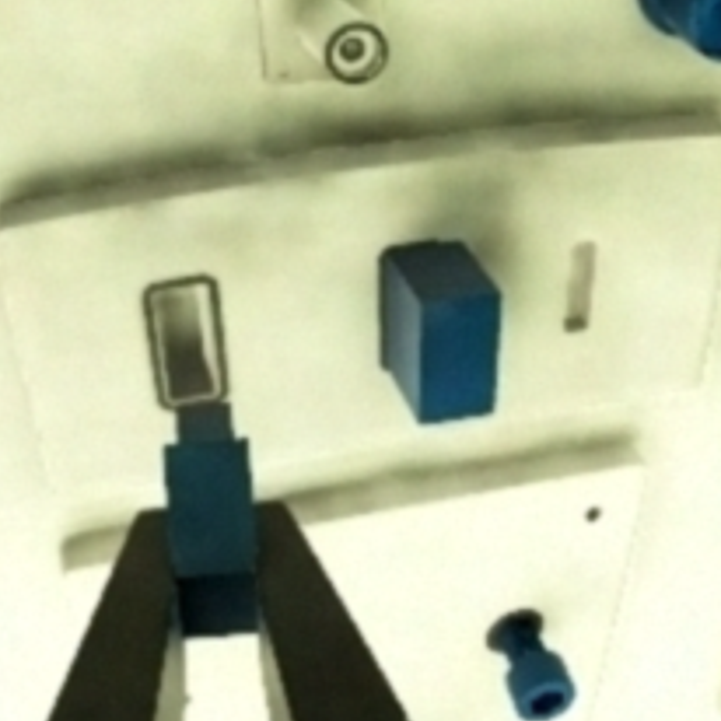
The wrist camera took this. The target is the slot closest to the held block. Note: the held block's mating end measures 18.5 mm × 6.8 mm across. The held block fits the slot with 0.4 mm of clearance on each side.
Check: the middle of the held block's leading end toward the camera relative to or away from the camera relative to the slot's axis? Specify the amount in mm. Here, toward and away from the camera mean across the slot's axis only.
Toward, 2.8 mm
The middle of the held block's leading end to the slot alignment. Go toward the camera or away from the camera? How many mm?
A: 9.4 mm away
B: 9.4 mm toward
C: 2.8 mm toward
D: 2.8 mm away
D
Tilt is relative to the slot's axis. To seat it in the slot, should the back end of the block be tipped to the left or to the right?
right
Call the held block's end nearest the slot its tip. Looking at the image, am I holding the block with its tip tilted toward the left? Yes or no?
No
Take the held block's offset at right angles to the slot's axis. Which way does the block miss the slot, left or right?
left
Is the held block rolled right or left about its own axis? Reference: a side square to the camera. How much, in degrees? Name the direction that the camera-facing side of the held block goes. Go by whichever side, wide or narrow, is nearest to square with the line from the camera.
Left, 2°
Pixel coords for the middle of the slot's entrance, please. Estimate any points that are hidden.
(187, 345)
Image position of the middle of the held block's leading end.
(209, 463)
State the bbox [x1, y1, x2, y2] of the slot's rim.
[153, 285, 218, 402]
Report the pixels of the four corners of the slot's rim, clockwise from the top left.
(153, 294), (205, 285), (218, 393), (169, 402)
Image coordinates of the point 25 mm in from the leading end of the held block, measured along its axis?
(218, 602)
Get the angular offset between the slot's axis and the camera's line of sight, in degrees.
33°
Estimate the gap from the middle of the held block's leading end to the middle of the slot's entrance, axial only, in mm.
31.7 mm
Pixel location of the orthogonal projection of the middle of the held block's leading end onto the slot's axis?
(228, 475)
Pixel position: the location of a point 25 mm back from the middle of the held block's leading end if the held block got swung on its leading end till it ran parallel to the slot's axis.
(250, 601)
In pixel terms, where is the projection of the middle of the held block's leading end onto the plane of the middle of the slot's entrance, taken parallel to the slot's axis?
(171, 334)
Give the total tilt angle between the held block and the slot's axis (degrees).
8°
